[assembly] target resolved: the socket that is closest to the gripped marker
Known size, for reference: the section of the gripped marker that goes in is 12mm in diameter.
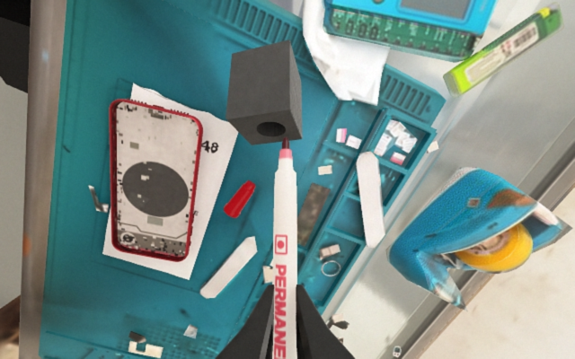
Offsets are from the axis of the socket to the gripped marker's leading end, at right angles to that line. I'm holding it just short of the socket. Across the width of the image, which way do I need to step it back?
To the left.
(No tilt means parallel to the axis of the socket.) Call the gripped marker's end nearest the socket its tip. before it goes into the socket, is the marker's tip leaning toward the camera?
yes
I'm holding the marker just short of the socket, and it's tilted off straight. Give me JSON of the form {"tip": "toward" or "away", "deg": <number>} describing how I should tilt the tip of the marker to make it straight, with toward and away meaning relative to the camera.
{"tip": "away", "deg": 4}
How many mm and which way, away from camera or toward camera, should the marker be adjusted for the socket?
6 mm toward the camera.
